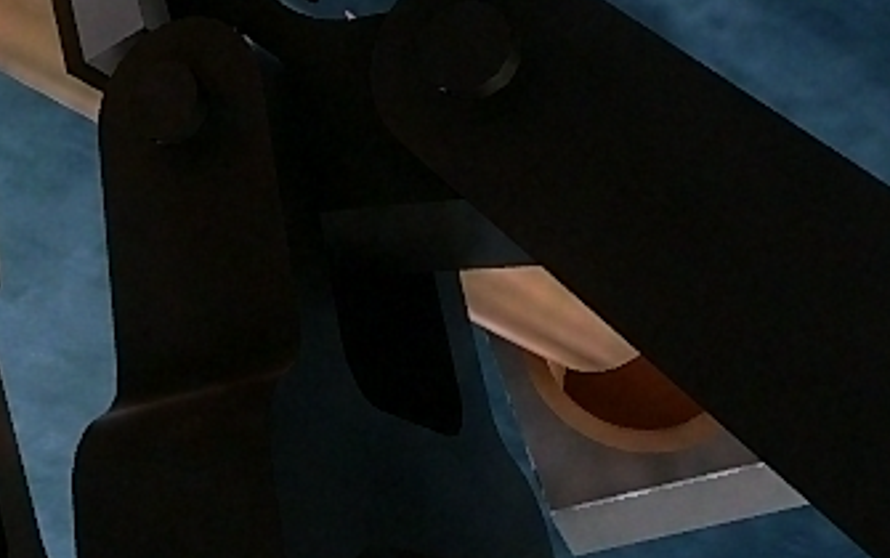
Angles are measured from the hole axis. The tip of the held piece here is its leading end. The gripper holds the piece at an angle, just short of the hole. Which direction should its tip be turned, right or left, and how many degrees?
Left, 16 degrees
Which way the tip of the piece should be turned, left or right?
It should be turned to the left.
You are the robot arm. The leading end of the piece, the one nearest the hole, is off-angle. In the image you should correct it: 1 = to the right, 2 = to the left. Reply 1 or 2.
2
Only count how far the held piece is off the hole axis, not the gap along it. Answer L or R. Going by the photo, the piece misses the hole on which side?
L
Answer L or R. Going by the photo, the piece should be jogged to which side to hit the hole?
R
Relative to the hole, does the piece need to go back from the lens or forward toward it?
Forward toward the lens, 6 mm.
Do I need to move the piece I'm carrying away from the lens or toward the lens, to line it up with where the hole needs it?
I need to move it toward the lens.
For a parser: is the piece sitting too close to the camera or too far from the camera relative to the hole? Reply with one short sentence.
It is too far from the camera.
